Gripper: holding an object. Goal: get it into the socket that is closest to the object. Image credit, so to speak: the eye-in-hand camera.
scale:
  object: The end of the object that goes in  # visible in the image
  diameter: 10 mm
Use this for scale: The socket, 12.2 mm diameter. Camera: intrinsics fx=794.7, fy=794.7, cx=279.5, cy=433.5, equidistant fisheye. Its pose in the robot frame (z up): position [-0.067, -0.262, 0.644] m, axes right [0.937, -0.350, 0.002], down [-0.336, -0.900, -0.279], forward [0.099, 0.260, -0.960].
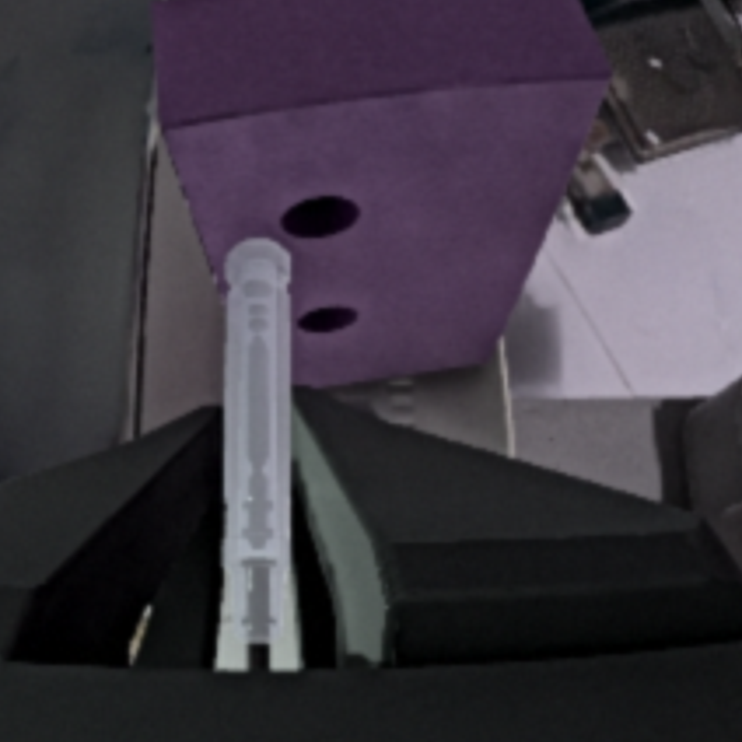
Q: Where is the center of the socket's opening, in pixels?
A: [320, 218]

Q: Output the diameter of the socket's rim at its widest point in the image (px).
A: 80 px

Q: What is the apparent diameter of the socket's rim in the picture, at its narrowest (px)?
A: 41 px

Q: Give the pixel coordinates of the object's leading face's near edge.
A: [254, 234]

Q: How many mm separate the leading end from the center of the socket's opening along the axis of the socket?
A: 1.7 mm

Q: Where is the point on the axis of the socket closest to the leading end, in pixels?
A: [321, 227]

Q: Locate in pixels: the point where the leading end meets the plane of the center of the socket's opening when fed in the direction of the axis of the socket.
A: [257, 240]

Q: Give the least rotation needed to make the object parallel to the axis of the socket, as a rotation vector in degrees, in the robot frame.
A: [1, 0, 7]

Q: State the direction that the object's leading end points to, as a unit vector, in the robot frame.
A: [0.34, 0.94, -0.02]

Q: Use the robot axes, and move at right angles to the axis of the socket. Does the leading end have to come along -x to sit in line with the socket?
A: no

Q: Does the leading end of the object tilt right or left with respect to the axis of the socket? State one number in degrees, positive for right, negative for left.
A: 7

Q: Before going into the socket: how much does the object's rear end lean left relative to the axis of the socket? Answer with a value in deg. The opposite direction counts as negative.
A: 7

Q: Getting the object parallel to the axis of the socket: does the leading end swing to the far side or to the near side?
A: near side

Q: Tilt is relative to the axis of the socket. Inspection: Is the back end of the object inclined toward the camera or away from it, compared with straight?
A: The back end is inclined 2° toward the camera.

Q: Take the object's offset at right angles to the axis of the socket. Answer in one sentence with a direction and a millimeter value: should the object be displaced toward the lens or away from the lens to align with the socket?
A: It should be displaced 4.0 mm toward the lens.

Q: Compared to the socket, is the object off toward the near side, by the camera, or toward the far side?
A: Toward the far side, 4.0 mm.

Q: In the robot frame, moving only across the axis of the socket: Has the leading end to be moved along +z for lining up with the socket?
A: yes
